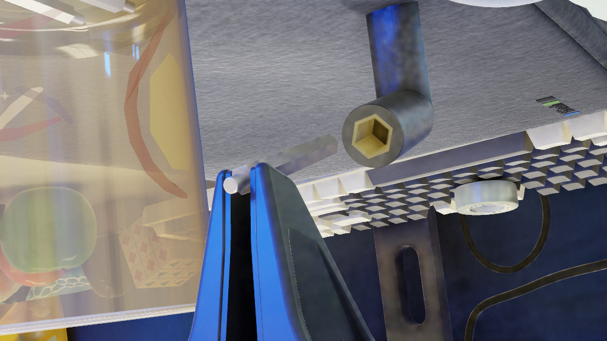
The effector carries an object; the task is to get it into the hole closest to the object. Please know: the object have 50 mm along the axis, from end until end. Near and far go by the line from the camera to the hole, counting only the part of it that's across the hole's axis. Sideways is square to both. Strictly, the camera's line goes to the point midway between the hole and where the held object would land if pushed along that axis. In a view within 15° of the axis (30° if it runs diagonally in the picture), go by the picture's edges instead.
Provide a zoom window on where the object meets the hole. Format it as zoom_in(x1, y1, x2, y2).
zoom_in(230, 40, 420, 230)
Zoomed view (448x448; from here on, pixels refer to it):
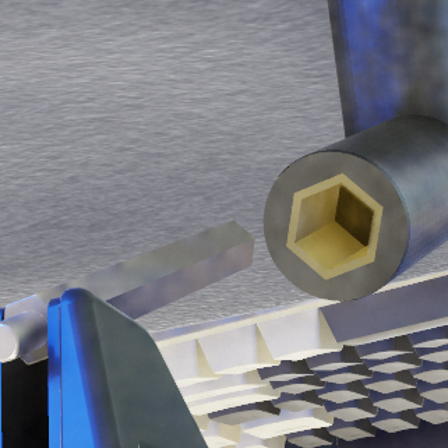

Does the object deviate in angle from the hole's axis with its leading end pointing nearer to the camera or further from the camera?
further

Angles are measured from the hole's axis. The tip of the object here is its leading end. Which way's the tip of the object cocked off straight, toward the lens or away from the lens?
Away

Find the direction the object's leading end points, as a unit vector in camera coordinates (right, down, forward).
[0.36, -0.17, 0.92]

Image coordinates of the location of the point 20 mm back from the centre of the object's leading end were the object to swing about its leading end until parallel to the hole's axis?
[146, 290]

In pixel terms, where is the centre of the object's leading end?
[231, 247]

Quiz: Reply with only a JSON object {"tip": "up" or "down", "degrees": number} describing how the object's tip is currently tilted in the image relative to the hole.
{"tip": "down", "degrees": 2}

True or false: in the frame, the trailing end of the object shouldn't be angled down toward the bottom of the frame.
False

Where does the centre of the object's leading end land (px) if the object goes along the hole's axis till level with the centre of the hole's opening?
[318, 202]

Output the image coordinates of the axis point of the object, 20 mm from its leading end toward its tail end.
[155, 278]
